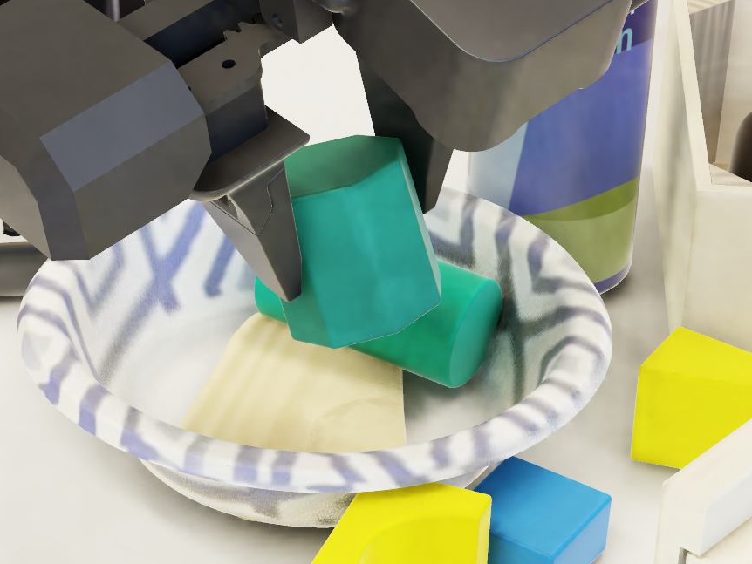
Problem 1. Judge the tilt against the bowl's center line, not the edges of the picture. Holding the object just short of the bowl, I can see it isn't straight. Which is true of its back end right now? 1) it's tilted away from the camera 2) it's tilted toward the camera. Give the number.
1
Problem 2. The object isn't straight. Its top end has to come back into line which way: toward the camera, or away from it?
toward
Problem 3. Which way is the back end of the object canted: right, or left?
It's canted left.
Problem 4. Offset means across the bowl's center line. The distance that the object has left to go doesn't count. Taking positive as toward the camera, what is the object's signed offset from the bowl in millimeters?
+17.1 mm
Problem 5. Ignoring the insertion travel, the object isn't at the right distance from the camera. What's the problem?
It's too close to the camera.
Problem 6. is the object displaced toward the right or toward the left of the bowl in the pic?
toward the right
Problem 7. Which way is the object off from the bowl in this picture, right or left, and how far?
Right, 12.5 mm
